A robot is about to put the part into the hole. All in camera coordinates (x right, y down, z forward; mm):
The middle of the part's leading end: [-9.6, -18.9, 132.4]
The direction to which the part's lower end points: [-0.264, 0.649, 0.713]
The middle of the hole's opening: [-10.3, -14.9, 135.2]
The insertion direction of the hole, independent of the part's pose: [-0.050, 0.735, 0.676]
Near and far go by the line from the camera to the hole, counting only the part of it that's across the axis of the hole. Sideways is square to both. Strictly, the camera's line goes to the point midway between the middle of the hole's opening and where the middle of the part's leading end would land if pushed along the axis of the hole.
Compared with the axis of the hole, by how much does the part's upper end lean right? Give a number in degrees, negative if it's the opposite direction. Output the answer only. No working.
12
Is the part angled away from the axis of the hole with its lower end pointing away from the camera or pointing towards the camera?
away
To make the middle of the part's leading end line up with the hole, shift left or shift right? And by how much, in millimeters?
0.5 mm left
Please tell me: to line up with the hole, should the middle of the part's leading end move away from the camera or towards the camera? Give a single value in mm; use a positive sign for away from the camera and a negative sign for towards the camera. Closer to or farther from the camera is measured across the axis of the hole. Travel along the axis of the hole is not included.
-0.6
